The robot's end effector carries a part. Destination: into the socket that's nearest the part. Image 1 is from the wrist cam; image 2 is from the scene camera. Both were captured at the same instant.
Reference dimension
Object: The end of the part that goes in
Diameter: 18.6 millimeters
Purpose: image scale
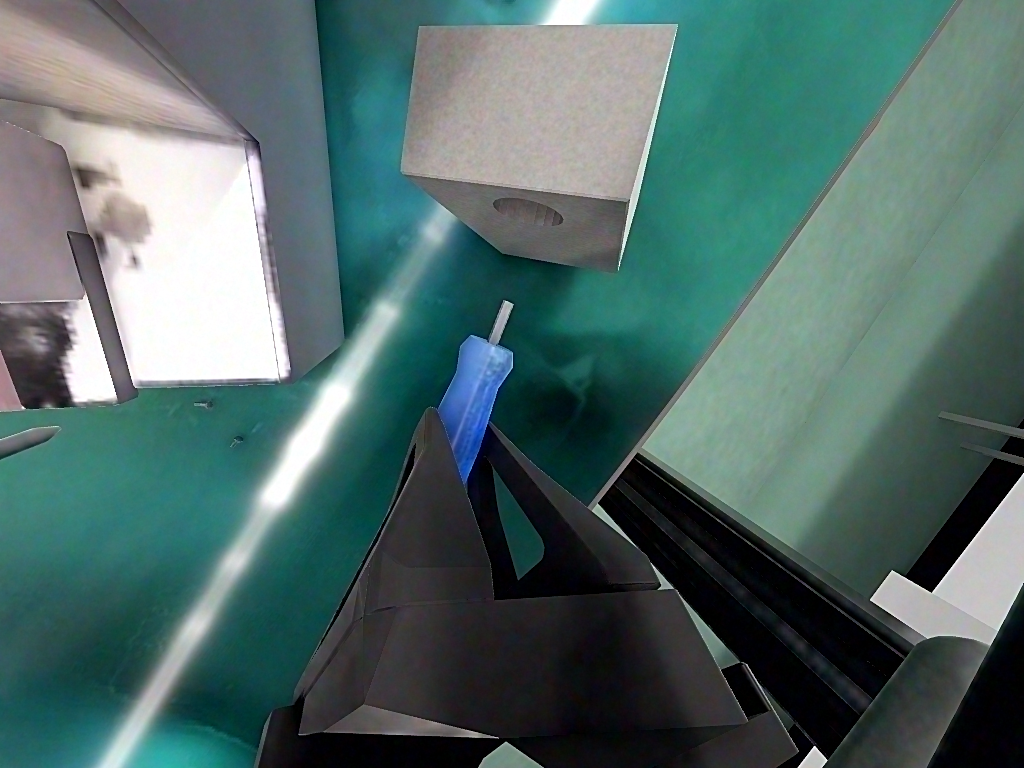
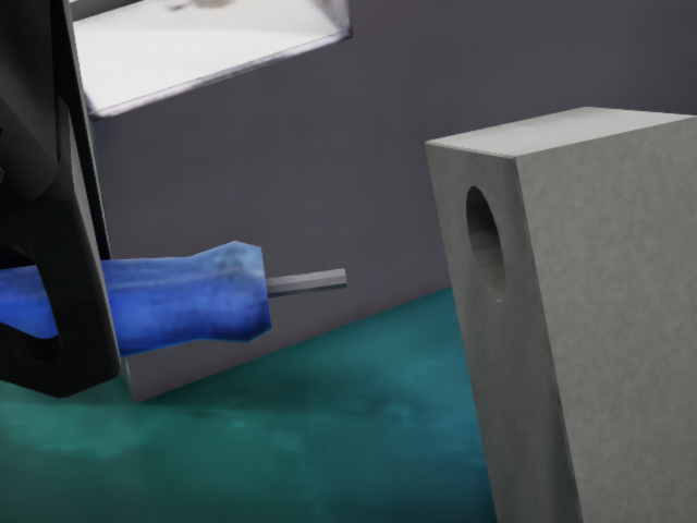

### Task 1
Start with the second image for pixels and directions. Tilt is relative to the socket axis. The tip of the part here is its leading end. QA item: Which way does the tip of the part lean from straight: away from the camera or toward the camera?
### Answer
The tip leans 9° toward the camera.
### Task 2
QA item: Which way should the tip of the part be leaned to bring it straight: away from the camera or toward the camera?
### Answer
The tip should be leaned 9° away from the camera.
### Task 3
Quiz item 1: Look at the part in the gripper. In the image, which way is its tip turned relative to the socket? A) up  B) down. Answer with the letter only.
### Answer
B
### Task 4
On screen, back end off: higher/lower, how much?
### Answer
Higher, 5°
